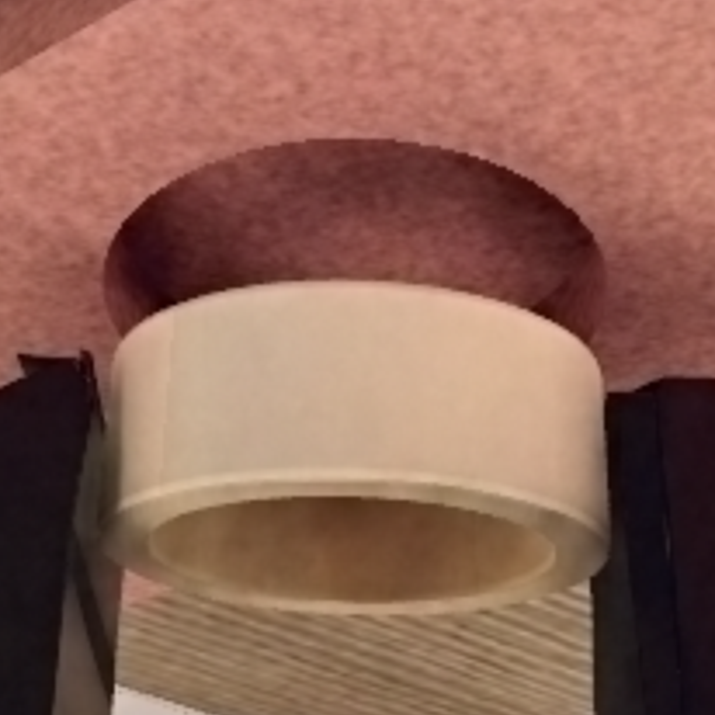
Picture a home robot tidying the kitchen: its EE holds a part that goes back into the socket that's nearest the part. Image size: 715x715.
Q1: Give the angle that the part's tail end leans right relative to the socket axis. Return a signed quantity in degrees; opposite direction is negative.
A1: -1.1
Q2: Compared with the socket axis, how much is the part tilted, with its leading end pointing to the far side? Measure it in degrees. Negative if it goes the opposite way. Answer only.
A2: -11.4
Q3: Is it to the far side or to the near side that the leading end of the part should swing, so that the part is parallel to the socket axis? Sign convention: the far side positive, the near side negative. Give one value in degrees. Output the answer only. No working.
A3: +11.4
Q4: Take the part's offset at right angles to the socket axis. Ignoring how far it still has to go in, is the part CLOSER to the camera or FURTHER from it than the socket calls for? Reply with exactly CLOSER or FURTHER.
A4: CLOSER
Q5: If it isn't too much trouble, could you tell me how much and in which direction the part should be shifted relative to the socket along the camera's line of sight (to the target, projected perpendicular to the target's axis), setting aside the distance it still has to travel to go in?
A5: 2.8 mm away from the camera
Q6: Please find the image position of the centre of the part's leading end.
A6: (356, 374)
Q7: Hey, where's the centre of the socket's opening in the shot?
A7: (355, 300)
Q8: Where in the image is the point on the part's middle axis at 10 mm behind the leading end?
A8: (353, 493)
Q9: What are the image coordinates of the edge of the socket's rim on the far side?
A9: (354, 430)
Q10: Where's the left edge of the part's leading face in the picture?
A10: (113, 369)
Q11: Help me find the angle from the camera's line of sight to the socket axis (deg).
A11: 55.5
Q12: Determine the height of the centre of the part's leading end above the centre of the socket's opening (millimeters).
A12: 9.4
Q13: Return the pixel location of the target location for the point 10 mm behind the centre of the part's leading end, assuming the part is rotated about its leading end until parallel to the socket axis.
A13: (356, 483)
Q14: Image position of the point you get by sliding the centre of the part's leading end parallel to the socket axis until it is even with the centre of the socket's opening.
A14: (356, 282)
